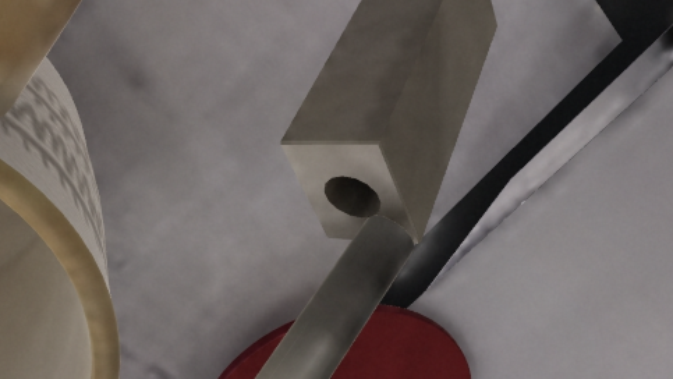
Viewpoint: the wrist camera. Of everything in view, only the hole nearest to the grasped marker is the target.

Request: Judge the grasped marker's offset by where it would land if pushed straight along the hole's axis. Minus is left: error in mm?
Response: 8.2 mm
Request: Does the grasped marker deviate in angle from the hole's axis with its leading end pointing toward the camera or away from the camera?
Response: toward
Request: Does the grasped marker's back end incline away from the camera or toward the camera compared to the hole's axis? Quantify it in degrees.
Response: 13° away
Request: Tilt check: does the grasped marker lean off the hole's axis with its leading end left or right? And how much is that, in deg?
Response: 11° right
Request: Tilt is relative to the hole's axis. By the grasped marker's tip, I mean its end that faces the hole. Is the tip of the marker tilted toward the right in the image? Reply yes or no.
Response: yes
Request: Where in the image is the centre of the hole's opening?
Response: (352, 197)
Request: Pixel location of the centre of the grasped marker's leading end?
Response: (392, 231)
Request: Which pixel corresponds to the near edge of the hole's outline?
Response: (358, 179)
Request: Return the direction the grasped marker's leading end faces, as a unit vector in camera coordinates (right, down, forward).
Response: [0.56, -0.71, 0.43]
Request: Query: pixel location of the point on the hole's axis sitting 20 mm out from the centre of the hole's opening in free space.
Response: (307, 295)
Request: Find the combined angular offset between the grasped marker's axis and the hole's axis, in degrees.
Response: 17
